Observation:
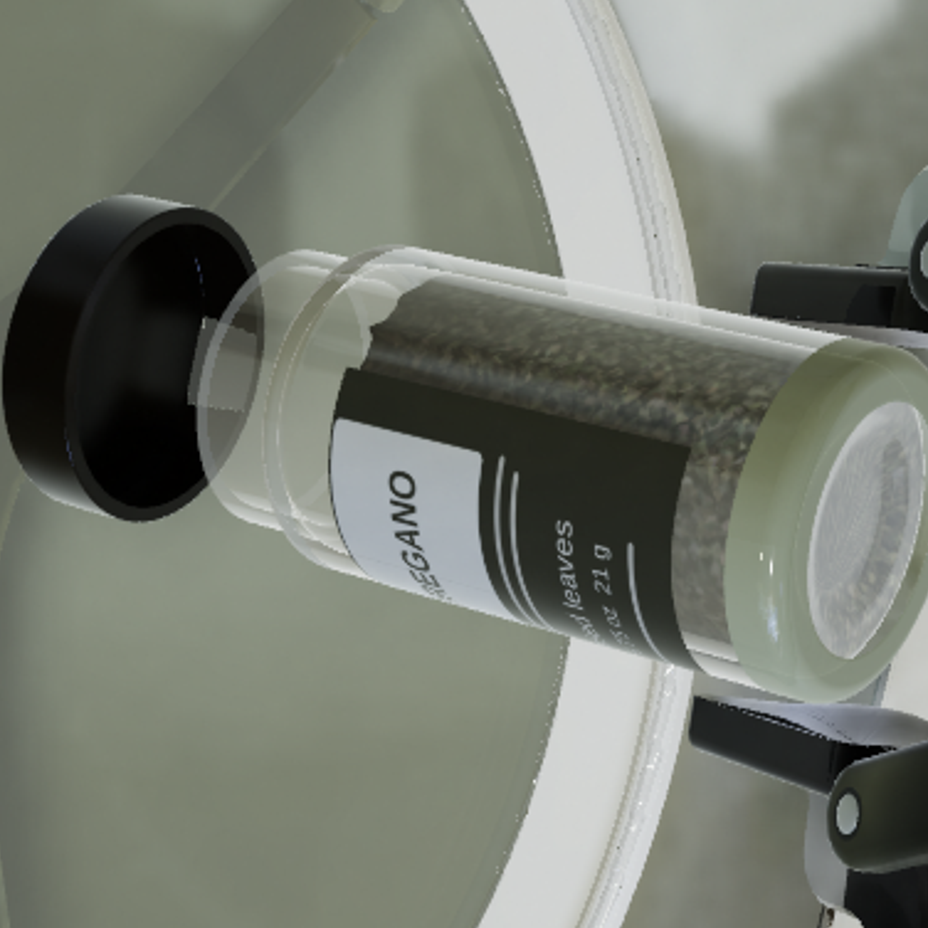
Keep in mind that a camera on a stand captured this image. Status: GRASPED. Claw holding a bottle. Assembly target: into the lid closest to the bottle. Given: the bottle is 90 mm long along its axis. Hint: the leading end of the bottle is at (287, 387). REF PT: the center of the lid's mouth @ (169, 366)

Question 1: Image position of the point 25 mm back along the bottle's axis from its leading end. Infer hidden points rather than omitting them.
(436, 424)
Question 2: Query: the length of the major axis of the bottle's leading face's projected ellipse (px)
278
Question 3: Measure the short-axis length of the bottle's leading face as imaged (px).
166
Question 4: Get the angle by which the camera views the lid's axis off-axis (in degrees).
54
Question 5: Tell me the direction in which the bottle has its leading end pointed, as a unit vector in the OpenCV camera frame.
[-0.80, -0.20, 0.56]
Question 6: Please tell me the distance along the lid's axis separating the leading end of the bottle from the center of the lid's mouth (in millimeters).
22.1
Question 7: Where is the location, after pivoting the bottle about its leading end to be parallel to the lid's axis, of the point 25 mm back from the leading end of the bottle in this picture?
(441, 426)
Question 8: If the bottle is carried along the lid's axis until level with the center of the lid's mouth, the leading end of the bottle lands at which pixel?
(158, 355)
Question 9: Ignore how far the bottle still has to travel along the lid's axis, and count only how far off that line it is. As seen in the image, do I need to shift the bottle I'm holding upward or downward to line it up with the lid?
downward
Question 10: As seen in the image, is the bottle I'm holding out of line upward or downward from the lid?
upward
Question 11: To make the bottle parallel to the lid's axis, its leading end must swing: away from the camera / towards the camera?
towards
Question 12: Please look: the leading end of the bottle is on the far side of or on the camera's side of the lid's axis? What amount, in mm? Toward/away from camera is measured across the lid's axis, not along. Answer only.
2.9 mm to the camera's side
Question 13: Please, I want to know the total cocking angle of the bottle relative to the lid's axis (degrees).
3
